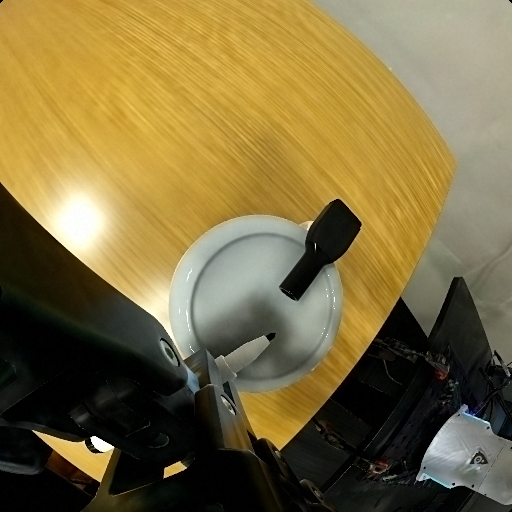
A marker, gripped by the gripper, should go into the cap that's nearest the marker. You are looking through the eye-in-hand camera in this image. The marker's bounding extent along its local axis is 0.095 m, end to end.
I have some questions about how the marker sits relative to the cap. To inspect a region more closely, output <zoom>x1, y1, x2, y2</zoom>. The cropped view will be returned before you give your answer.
<zoom>200, 240, 360, 400</zoom>
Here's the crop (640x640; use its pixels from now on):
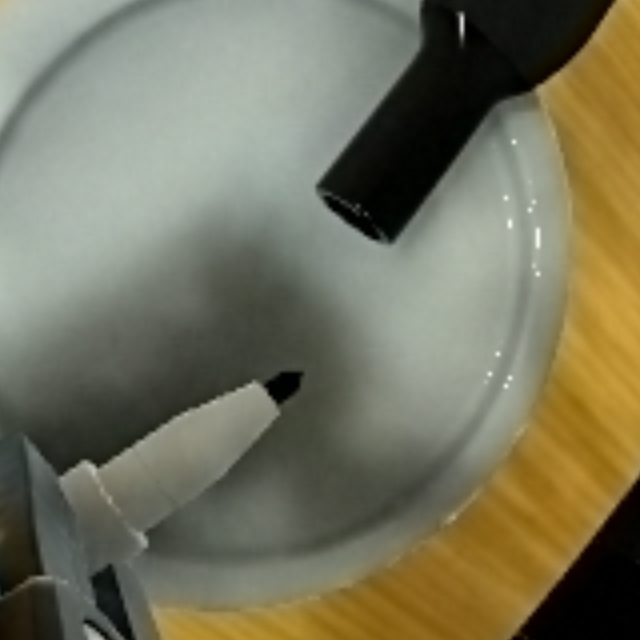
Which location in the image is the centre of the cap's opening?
(352, 217)
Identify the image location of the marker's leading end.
(303, 371)
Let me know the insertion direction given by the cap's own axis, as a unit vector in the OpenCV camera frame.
[0.62, -0.75, 0.22]
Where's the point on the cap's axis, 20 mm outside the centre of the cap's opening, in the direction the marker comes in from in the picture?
(227, 376)
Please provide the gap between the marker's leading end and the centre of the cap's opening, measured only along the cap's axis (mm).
15.2 mm
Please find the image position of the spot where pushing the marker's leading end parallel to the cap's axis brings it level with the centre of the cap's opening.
(401, 243)
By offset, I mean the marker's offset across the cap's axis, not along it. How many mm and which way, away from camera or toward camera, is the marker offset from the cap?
4.7 mm toward the camera.
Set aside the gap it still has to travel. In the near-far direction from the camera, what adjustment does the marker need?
Move it farther from the camera.
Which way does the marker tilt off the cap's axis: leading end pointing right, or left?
Right
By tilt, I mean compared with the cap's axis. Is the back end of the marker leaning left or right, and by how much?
Left, 15°
